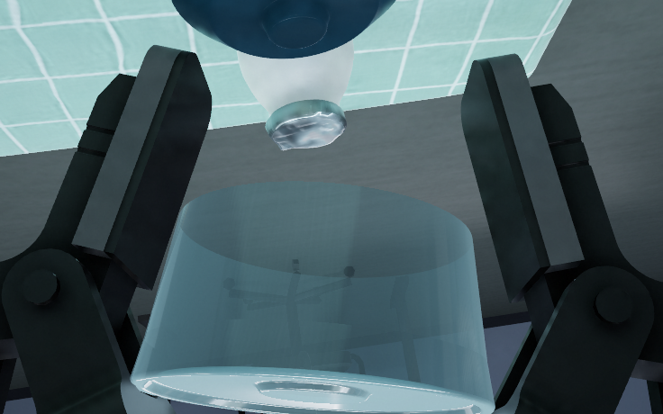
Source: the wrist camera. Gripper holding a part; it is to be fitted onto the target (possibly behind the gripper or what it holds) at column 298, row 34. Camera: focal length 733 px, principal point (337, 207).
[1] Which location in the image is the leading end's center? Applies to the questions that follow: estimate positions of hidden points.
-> (325, 237)
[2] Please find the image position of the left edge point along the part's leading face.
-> (181, 230)
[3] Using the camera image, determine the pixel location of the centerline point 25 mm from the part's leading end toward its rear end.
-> (313, 393)
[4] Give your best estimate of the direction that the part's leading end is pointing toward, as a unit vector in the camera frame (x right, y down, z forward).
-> [0.07, -0.93, 0.36]
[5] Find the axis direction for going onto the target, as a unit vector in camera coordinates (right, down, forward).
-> [-0.15, -0.93, 0.34]
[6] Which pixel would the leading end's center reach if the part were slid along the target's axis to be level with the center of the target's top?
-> (297, 54)
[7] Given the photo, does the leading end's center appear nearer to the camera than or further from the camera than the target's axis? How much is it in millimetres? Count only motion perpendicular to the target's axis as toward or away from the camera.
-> further, 6.5 mm
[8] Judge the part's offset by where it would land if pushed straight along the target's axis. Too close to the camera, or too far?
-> Too far.
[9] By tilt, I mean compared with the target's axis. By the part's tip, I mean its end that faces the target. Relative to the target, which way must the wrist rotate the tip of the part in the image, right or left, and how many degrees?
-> Left, 12 degrees
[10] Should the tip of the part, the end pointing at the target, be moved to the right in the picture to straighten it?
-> No
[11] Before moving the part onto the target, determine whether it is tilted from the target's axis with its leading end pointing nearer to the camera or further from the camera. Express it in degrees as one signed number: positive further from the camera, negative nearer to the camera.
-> 1
